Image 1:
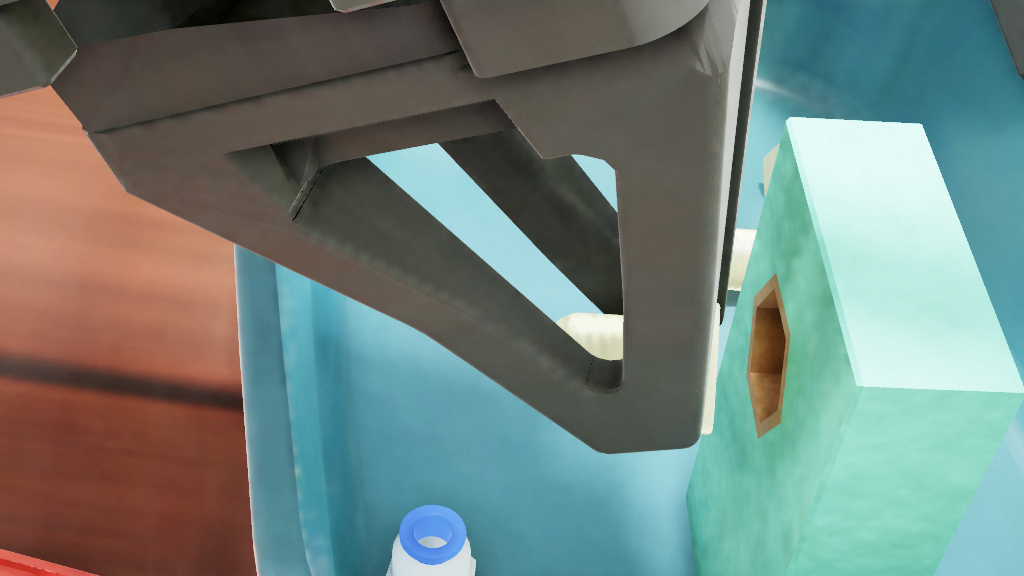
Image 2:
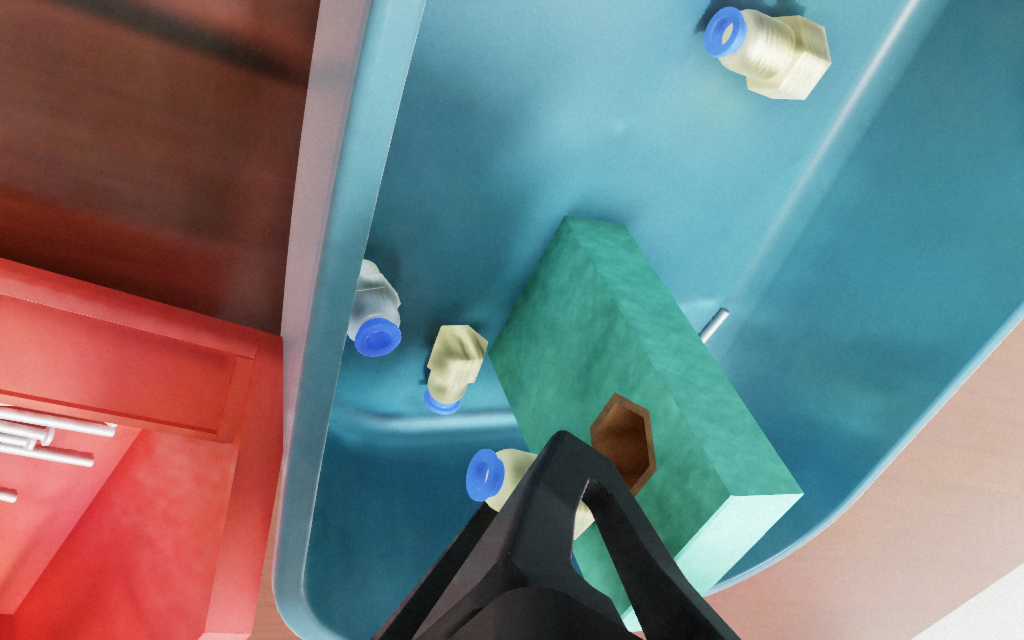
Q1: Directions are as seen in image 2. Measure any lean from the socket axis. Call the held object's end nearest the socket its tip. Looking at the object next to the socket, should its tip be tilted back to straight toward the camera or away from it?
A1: Its tip should be tilted back toward the camera.
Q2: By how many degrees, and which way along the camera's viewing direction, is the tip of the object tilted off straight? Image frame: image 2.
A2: 3° away from the camera
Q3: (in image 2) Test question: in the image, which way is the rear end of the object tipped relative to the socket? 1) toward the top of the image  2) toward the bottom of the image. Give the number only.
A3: 1
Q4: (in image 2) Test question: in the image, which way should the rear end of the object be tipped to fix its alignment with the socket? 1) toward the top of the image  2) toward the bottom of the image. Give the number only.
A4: 2
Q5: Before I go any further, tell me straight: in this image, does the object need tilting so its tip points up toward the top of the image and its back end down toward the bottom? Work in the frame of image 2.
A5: Yes
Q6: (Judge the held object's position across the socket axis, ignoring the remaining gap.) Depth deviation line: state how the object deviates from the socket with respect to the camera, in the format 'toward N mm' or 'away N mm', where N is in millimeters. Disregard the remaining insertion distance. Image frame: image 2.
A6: away 3 mm
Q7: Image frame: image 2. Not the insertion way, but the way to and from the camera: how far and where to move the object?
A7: 3 mm closer to the camera
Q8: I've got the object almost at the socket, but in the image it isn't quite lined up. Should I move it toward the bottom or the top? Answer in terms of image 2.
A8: top
